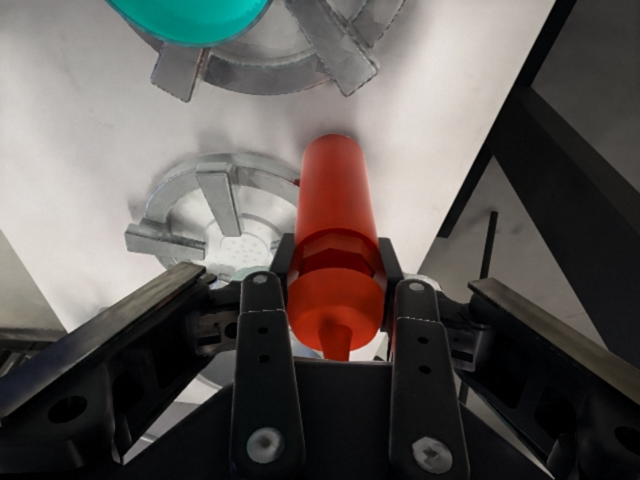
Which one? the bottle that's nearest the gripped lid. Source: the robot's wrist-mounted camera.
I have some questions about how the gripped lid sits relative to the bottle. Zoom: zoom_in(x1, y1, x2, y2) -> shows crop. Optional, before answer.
zoom_in(220, 170, 420, 370)
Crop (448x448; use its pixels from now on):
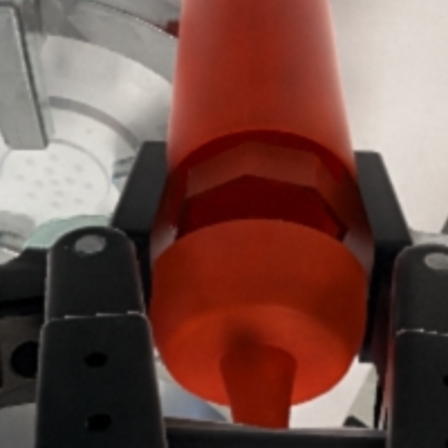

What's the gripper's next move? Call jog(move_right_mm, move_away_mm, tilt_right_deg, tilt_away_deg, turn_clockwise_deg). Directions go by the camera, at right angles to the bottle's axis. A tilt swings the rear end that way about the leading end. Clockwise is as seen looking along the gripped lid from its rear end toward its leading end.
jog(0.1, -1.6, -1, 1, 0)
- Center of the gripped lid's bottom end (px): (256, 293)
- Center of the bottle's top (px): (259, 236)
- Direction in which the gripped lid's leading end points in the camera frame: [0.04, -0.68, 0.74]
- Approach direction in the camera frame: [0.06, -0.69, 0.72]
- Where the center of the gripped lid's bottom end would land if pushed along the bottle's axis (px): (258, 242)
